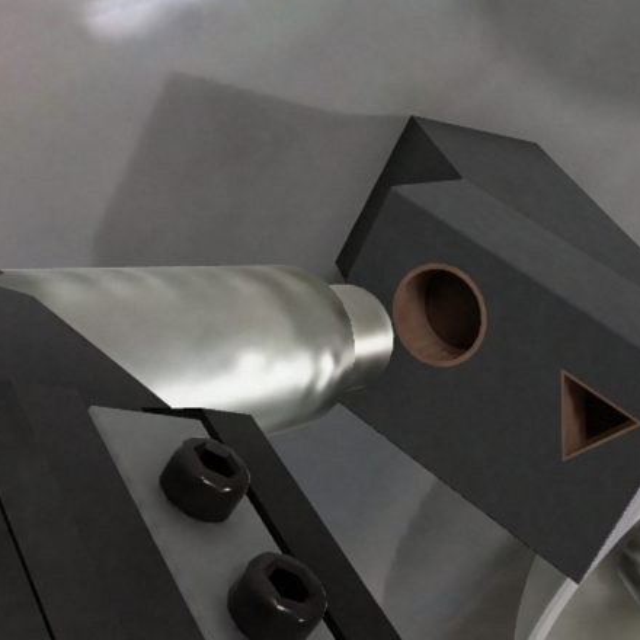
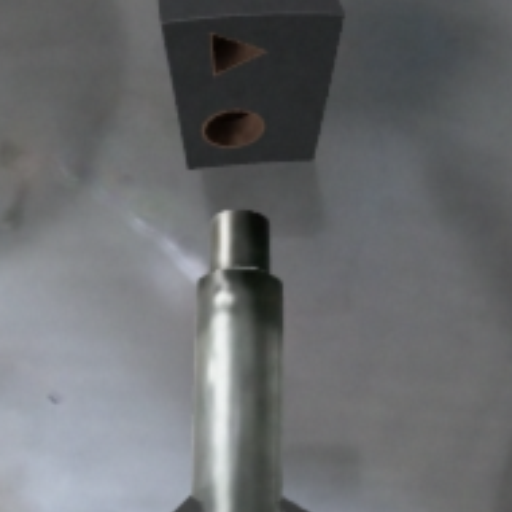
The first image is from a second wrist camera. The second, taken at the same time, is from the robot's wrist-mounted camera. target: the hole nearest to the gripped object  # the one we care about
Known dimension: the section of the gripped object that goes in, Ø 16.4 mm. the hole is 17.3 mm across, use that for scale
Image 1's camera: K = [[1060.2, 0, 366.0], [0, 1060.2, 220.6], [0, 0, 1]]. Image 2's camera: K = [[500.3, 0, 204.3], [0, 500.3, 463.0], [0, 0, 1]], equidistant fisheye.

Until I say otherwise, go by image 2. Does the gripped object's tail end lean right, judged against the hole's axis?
No
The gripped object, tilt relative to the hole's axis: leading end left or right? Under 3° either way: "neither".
Right
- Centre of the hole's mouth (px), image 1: (438, 315)
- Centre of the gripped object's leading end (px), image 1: (345, 337)
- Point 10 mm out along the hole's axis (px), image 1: (413, 323)
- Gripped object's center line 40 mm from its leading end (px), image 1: (193, 359)
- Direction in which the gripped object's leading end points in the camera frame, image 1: [0.45, 0.03, 0.89]
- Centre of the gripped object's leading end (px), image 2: (239, 224)
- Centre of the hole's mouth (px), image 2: (233, 129)
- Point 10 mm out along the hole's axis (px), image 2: (237, 153)
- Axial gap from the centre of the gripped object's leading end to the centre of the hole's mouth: 35.4 mm
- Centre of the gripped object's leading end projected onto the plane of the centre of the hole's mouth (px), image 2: (225, 130)
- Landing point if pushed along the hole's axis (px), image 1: (443, 304)
